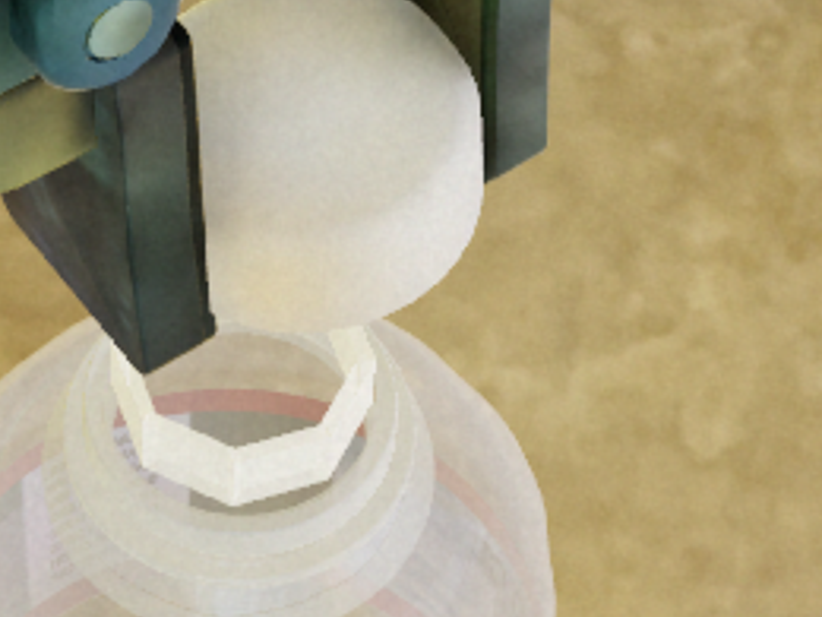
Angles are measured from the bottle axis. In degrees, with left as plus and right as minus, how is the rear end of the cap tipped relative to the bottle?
+4°

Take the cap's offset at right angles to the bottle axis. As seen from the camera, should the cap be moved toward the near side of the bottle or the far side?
far

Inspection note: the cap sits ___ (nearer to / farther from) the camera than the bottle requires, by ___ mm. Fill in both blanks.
Nearer to, 4.4 mm

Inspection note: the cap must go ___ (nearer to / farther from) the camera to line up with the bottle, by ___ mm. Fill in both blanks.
Farther from, 4.4 mm

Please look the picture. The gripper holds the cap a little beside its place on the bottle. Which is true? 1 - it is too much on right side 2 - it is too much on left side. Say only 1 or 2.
1

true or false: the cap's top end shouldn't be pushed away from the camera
true
